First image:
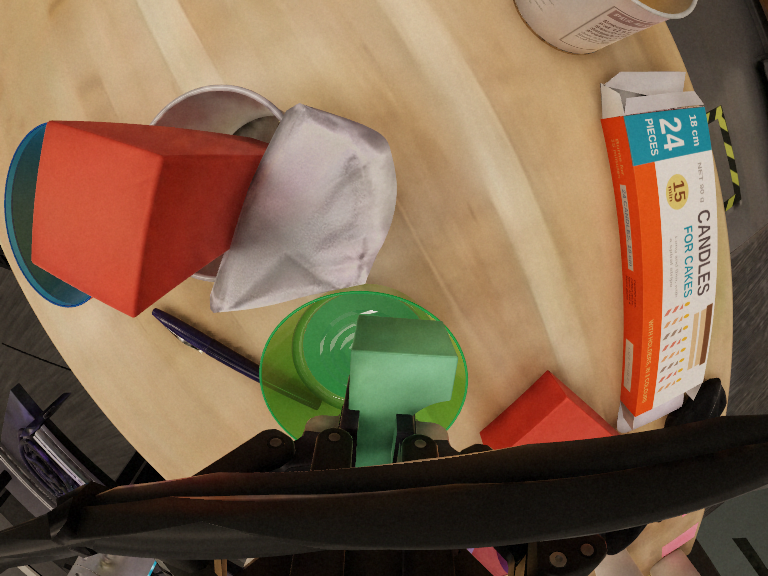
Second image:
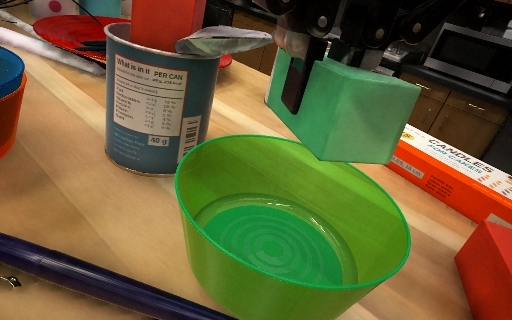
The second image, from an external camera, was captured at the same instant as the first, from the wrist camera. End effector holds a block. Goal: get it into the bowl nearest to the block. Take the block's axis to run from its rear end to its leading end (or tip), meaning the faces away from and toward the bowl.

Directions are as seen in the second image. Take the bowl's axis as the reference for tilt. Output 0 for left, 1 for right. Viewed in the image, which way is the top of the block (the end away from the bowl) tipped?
0

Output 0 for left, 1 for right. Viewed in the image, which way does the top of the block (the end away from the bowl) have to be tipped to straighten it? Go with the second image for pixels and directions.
1

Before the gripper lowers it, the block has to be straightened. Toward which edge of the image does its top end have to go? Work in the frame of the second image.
Right

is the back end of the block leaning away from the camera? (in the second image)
yes

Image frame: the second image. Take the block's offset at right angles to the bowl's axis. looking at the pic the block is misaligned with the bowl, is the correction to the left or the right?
to the left

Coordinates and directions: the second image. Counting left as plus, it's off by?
-2.0 mm

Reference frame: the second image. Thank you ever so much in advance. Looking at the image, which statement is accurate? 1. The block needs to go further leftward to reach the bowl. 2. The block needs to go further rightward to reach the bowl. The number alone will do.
1

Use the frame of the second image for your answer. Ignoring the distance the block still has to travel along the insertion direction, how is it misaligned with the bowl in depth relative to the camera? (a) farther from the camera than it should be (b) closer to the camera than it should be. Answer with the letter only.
a

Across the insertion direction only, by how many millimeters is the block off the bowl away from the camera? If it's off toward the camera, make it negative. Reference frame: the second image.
+24.7 mm

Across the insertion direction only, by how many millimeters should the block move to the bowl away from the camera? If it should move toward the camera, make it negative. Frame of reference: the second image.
-24.7 mm
